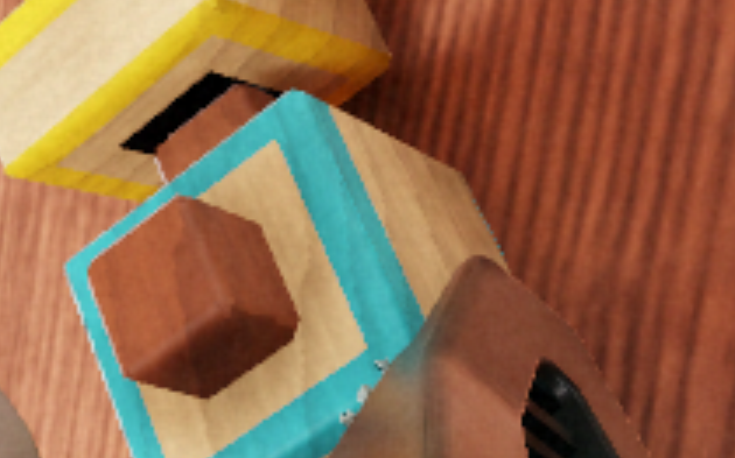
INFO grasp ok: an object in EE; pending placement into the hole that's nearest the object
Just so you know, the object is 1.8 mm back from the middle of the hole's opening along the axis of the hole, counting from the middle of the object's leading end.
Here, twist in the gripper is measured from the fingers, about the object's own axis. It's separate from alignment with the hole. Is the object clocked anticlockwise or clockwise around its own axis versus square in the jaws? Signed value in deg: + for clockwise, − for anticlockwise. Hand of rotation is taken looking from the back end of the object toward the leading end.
+6
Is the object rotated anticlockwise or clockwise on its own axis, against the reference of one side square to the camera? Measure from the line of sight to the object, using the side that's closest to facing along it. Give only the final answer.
Anticlockwise
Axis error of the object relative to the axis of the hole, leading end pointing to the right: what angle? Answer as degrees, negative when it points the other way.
0
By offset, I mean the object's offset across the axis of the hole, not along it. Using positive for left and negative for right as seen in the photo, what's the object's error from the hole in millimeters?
-1.9 mm
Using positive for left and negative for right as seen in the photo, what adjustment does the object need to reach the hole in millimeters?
+1.9 mm
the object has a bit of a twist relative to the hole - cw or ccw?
cw
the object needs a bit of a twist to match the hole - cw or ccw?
ccw
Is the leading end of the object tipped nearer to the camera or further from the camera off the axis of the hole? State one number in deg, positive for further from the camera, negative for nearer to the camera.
+5
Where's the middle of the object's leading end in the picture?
(228, 127)
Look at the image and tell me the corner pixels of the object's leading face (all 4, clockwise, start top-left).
(141, 146), (238, 70), (313, 108), (220, 179)
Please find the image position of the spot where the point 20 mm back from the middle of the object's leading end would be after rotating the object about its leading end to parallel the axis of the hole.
(298, 289)
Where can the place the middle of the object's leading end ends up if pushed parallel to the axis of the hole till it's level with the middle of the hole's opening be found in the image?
(222, 113)
